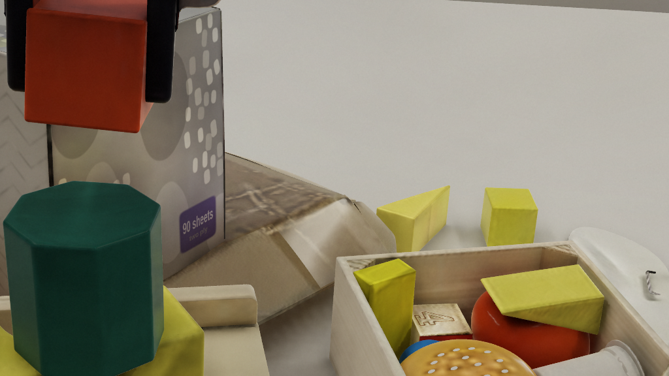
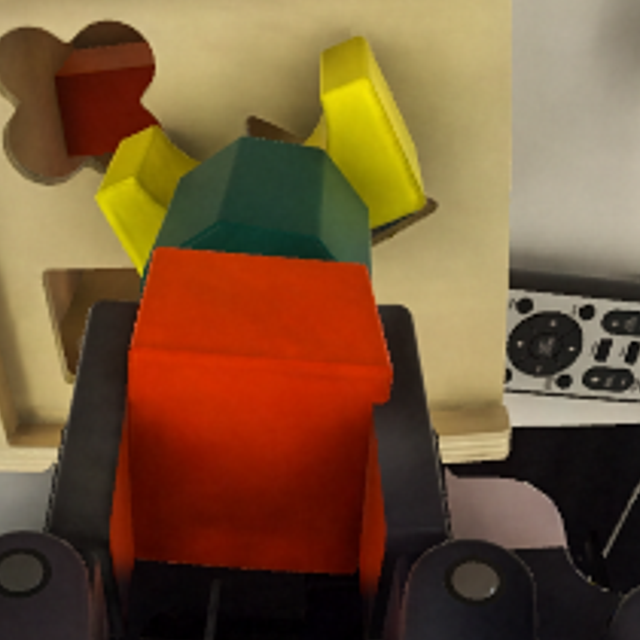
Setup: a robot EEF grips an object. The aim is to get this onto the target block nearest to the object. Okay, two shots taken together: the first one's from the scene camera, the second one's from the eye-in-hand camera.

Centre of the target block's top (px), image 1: (83, 211)
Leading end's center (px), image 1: (92, 112)
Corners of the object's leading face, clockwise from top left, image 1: (50, 92), (154, 103), (138, 134), (22, 122)
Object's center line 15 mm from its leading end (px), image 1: (94, 56)
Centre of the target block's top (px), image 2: (250, 333)
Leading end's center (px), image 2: (251, 351)
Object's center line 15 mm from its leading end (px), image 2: (251, 409)
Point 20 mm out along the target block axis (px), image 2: (240, 408)
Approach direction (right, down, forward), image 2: [0.08, -0.37, 0.92]
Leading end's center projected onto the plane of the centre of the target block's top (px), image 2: (262, 269)
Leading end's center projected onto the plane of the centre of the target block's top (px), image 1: (95, 190)

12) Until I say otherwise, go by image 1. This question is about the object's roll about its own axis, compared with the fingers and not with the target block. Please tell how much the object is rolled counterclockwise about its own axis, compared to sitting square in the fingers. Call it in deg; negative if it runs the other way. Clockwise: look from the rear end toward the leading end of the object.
-4

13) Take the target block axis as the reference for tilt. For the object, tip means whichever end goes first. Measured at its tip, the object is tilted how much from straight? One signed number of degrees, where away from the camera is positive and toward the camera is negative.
-6°

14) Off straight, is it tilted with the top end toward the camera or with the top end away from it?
Top away

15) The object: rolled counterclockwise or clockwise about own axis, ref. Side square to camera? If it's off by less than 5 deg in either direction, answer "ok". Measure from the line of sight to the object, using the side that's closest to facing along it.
Clockwise

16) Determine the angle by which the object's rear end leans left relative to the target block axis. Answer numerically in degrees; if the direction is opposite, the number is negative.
-5

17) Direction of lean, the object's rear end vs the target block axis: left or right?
Right

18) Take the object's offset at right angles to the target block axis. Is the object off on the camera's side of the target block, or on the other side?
the other side

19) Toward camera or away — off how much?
11.9 mm away from the camera.

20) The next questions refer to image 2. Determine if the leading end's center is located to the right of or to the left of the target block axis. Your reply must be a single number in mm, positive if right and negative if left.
0.6

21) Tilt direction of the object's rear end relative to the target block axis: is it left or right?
Right
